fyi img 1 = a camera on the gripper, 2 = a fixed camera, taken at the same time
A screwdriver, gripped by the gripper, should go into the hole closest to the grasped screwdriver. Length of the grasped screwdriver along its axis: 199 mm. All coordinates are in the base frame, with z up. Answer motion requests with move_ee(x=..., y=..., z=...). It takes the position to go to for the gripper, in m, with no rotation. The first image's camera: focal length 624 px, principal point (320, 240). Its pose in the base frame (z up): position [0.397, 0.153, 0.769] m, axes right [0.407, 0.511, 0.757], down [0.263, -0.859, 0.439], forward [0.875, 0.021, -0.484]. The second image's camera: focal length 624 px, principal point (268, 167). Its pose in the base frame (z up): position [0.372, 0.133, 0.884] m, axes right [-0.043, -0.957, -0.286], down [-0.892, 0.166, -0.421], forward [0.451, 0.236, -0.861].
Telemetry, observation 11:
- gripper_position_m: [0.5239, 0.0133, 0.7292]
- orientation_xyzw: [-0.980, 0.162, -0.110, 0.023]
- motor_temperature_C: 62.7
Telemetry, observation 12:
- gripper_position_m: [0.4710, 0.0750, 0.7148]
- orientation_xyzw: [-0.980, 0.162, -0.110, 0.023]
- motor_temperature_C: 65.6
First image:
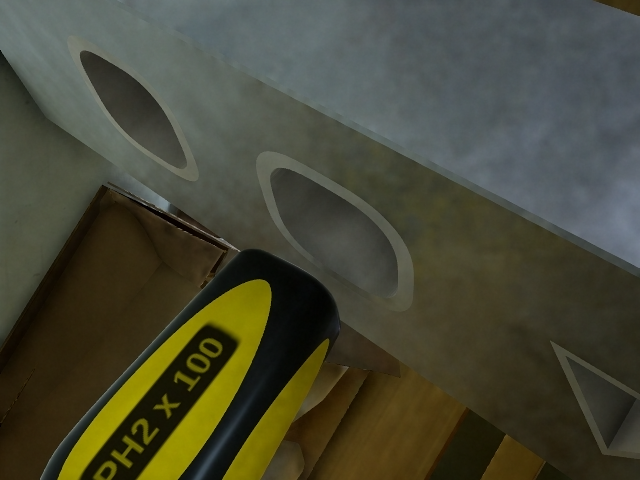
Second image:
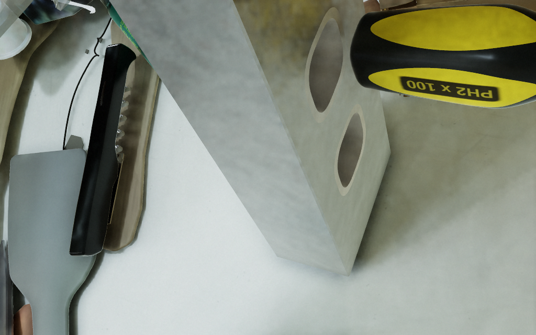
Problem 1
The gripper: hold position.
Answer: move_ee(x=0.4710, y=0.0750, z=0.7148)
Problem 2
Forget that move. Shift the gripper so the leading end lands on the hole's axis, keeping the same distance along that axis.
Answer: move_ee(x=0.4605, y=0.0795, z=0.7205)
